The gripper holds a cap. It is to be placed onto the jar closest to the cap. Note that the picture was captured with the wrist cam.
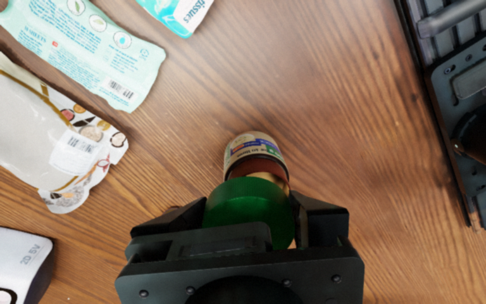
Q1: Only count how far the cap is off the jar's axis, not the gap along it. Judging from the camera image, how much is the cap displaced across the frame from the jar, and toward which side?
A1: 12.3 mm toward the left
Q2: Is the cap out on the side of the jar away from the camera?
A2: No
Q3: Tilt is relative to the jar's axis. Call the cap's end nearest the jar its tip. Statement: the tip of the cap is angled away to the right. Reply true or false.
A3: true
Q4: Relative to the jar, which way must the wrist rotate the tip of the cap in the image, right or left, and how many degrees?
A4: Left, 4 degrees
